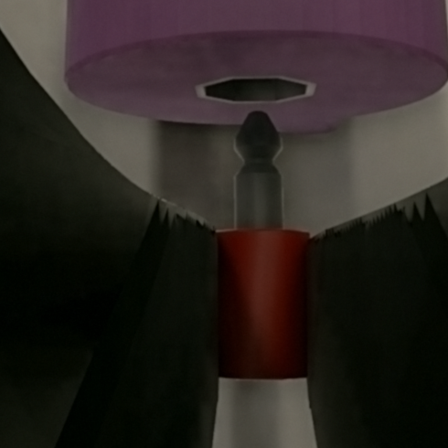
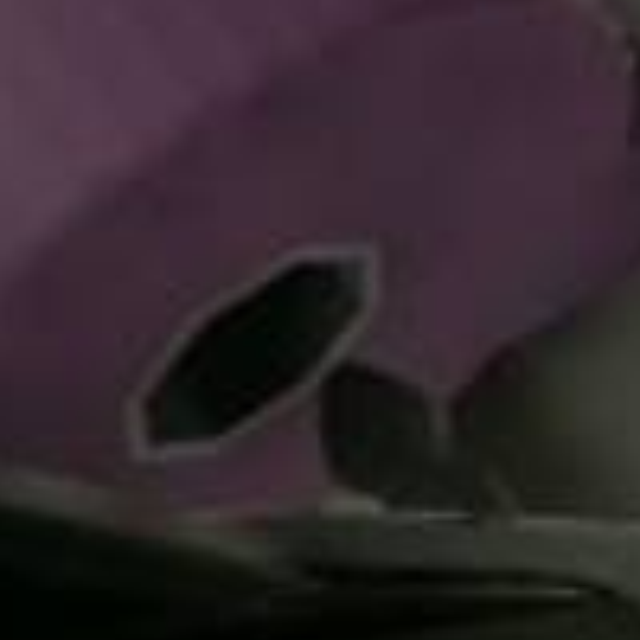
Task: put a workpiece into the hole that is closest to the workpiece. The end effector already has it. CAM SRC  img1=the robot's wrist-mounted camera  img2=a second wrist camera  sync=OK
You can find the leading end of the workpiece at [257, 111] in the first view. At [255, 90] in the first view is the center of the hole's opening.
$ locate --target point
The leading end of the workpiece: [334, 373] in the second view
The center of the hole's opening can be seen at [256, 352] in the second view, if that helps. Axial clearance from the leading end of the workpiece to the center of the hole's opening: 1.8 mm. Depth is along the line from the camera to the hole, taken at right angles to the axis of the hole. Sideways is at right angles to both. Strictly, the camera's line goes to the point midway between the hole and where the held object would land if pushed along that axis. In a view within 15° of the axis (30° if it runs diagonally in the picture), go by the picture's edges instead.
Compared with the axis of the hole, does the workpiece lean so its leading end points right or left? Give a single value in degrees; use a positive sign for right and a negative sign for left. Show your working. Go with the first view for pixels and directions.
Leading end at [257, 111]
30 mm back along its center line: [261, 361]
If it were straight, that would be at [262, 361]
The difference has a component of 1.3 px left
At about 8.51 px/mm, that's 1.3 / 8.51 = 0.2 mm
Its back end leans asin(0.2 / 30) = 0° that way
So: 0
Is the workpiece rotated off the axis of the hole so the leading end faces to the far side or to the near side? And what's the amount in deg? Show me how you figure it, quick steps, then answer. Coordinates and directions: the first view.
Leading end at [257, 111]
30 mm back along its center line: [261, 361]
If it were straight, that would be at [262, 361]
The difference has a component of 0.6 px to the near side
At about 0.91 px/mm, that's 0.6 / 0.91 = 0.7 mm
Its back end leans asin(0.7 / 30) = 1° that way, so its leading end points to the far side
So: Far side, 1 degree
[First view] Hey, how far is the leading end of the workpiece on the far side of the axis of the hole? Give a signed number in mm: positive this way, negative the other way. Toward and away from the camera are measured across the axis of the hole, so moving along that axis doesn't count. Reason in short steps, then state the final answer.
The first view: leading end at [257, 111], hole at [255, 90]
The second view: leading end at [334, 373], hole at [256, 352]
Let g be the gap along the axis, d the offset away from the first view's camera, and s the offset to the right in the first view
s ≈ 0.2 mm
In the first view it looks 2.7 mm out along the axis: 0.97 g + 0.22 d = 2.7
In the second view it looks 2.4 mm across the axis (right is positive): 0.52 d + 0.85 s = 2.4
Solving: g = 1.8 mm, d = 4.3 mm
So: 4.3
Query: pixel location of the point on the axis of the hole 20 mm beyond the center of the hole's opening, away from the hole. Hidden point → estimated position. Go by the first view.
[258, 257]
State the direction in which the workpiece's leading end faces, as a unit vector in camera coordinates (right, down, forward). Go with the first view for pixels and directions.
[0.00, -0.96, 0.27]
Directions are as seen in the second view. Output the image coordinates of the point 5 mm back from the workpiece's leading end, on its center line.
[395, 455]
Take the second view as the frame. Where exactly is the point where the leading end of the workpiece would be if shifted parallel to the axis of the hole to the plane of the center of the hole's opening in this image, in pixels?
[312, 344]
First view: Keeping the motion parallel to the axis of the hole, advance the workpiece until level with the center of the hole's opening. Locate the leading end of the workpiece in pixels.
[257, 98]
